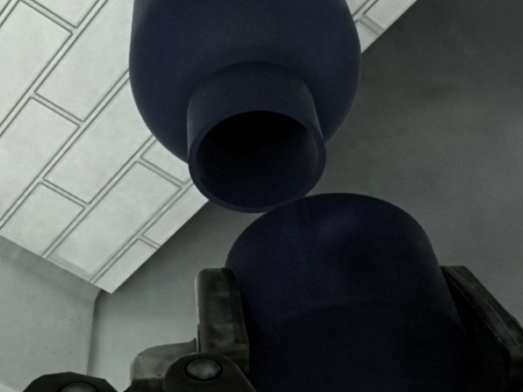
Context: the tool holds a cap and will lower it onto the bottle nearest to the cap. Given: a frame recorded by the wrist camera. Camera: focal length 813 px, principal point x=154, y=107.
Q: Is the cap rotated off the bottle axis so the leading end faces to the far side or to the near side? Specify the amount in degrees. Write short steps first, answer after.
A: Leading end at x=326, y=269
20 mm back along its center line: x=344, y=347
If it were straight, that would be at x=343, y=347
The difference has a component of 0.6 px to the far side
At about 3.54 px/mm, that's 0.6 / 3.54 = 0.2 mm
Its back end leans asin(0.2 / 20) = 1° that way, so its leading end points to the near side
So: 1° to the near side
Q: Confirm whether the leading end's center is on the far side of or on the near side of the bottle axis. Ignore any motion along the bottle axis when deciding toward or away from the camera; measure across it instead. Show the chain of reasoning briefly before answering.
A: Leading end at x=326, y=269, bottle at x=256, y=161
Gap along the axis ≈ 50.7 mm
Pushed straight on, it lands at x=295, y=126
Its miss has a component of 27.9 px to the near side
Scale that way ≈ 3.05 px/mm
Offset = 27.9 / 3.05 = 9.1 mm
So: Near side
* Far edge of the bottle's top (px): x=266, y=212
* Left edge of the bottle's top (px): x=188, y=172
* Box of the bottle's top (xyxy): [188, 104, 325, 212]
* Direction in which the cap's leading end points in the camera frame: [0.01, -0.56, 0.83]
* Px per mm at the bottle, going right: 3.8
